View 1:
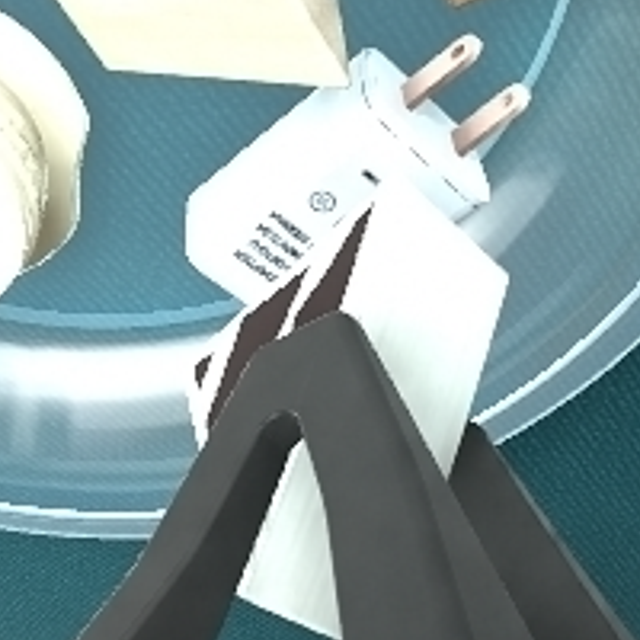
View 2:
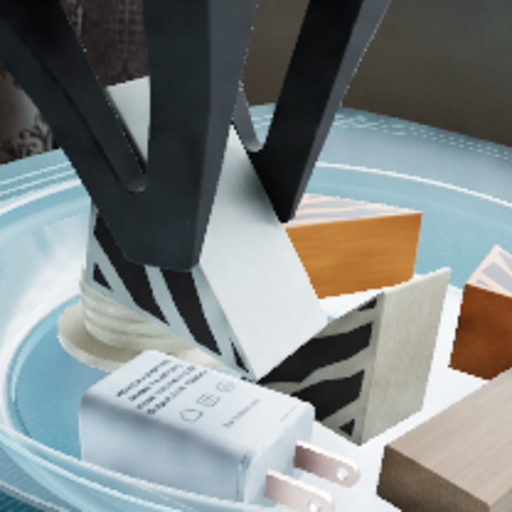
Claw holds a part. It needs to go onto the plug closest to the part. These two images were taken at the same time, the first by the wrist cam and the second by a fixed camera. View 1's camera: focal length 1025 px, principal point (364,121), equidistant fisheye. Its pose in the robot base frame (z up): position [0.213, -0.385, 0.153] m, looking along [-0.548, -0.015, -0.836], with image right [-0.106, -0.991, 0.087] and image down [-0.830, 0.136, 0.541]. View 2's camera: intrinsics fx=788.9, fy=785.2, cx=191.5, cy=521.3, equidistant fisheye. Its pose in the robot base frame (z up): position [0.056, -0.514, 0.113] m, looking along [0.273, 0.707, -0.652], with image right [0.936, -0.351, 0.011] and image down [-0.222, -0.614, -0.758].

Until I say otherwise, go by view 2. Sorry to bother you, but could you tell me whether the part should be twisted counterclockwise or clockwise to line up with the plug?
Counterclockwise
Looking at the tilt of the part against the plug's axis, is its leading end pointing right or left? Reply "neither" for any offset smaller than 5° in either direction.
left
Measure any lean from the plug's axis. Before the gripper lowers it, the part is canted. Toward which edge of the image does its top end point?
Right
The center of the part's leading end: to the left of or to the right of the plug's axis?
right
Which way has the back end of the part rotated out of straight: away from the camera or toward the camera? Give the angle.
Toward the camera, 10°
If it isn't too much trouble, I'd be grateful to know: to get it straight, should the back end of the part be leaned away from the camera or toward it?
Away
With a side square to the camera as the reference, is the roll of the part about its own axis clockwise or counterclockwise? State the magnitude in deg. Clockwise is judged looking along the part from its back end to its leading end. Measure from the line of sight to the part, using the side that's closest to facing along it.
29° clockwise
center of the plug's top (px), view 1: (338,236)
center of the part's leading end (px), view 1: (347,320)
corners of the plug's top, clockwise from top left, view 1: (187,266), (385,106), (492,203), (298,344)
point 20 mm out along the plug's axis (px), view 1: (347,322)
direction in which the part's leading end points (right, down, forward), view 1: [-0.29, -0.43, 0.86]
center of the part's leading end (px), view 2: (206,303)
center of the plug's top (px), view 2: (196,395)
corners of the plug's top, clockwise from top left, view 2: (78,392), (149,345), (315,400), (254,459)
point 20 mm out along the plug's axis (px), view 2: (197,310)
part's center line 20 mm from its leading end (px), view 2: (225,216)
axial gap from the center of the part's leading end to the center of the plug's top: 21.4 mm
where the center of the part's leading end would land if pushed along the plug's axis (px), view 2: (204,394)
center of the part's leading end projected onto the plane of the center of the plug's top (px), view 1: (337,227)
